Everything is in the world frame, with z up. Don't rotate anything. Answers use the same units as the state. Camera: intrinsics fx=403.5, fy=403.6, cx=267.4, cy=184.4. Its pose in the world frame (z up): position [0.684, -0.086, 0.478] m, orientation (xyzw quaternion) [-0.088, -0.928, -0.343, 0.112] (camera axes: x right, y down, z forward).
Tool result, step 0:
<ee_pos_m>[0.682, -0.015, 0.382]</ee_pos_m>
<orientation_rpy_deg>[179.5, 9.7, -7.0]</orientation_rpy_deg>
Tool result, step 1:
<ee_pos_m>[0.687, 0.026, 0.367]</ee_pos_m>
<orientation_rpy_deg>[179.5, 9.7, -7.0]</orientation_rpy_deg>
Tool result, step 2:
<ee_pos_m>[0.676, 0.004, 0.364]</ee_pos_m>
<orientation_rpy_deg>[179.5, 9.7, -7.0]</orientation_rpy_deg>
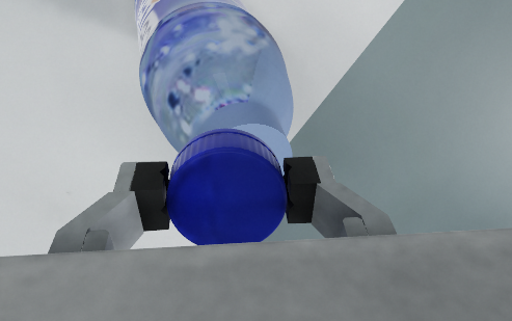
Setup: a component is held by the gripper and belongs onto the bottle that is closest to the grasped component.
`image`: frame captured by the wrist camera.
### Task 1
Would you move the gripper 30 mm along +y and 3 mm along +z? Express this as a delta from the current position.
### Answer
[0.000, 0.030, 0.003]

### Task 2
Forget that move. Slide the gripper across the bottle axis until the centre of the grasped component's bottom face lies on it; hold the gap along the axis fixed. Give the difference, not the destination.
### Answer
[-0.010, -0.001, 0.000]
